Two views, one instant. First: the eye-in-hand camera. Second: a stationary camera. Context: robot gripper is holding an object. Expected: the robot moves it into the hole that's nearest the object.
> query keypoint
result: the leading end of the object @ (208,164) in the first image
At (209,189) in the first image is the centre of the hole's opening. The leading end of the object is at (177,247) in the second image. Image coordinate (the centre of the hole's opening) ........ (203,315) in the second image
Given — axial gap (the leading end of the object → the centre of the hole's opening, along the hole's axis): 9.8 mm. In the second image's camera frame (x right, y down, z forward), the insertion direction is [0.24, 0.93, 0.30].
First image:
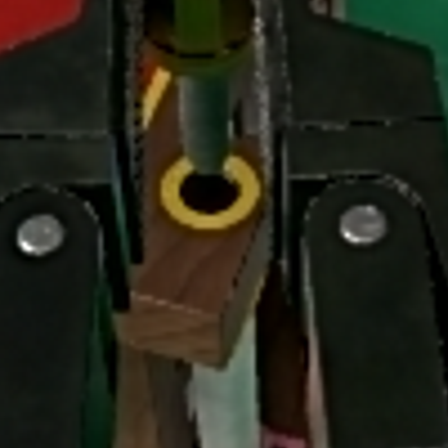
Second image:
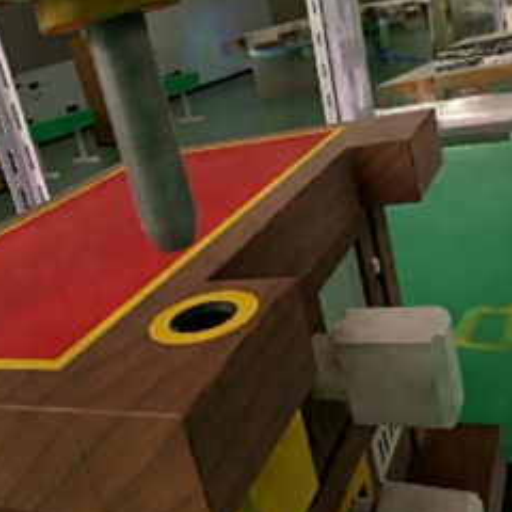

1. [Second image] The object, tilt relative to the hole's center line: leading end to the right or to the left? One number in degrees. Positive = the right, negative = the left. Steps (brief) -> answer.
Leading end at (177,247)
20 mm back along its center line: (125,59)
If it were straight, that would be at (123,59)
The difference has a component of 1.8 px to the right
At about 10.21 px/mm, that's 1.8 / 10.21 = 0.2 mm
Its back end leans asin(0.2 / 20) = 1° that way, so its leading end points to the left
Final answer: -1
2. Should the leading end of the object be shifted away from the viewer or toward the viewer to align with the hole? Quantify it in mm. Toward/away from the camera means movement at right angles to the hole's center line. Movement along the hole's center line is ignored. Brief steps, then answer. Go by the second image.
The second image: leading end at (177,247), hole at (203,315)
The first image: leading end at (208,164), hole at (209,189)
Let g be the gap along the axis, d the offset away from the second image's camera, and s the offset to the right in the second image
s ≈ -0.7 mm
In the second image it looks 7.8 mm out along the axis: 0.92 g + 0.39 d = 7.8
In the first image it looks 3.3 mm out along the axis: 0.6 g + 0.78 d + 0.18 s = 3.3
Solving: g = 9.8 mm, d = -3.2 mm
Final answer: 3.2 mm away
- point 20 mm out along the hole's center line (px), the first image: (203,93)
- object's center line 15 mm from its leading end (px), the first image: (203,86)
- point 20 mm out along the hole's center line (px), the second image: (155,149)
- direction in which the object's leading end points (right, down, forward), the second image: [0.23, 0.93, 0.28]
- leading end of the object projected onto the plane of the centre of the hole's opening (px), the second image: (200,328)
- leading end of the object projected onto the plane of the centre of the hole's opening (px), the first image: (211,208)
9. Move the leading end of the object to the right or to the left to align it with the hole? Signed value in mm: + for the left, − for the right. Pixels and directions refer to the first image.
0.0
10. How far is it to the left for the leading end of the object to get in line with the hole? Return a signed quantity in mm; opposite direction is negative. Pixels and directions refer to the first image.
0.0
